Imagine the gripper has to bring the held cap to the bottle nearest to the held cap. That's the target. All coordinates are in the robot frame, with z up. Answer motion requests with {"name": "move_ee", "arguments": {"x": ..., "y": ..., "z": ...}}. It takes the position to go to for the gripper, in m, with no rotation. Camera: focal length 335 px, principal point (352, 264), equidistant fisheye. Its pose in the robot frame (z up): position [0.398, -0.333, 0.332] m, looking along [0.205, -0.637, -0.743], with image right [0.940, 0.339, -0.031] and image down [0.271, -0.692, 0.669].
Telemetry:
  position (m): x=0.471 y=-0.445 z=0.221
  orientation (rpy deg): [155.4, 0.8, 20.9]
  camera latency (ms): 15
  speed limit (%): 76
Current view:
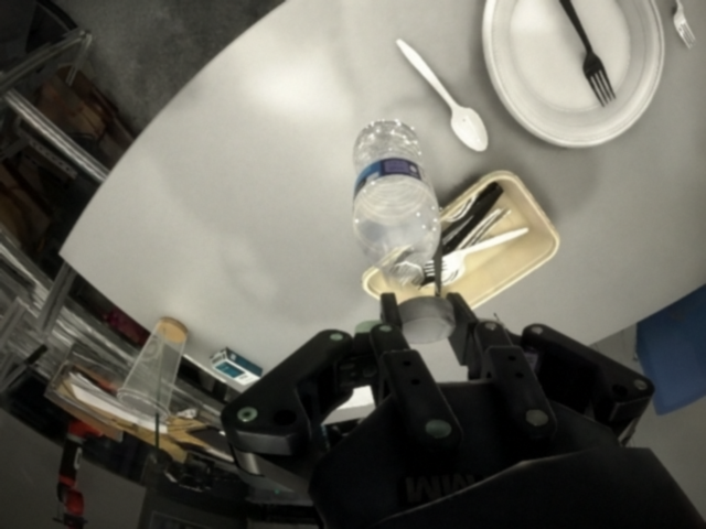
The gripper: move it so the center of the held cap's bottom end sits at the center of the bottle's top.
{"name": "move_ee", "arguments": {"x": 0.469, "y": -0.456, "z": 0.188}}

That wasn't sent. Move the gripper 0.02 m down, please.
{"name": "move_ee", "arguments": {"x": 0.471, "y": -0.445, "z": 0.201}}
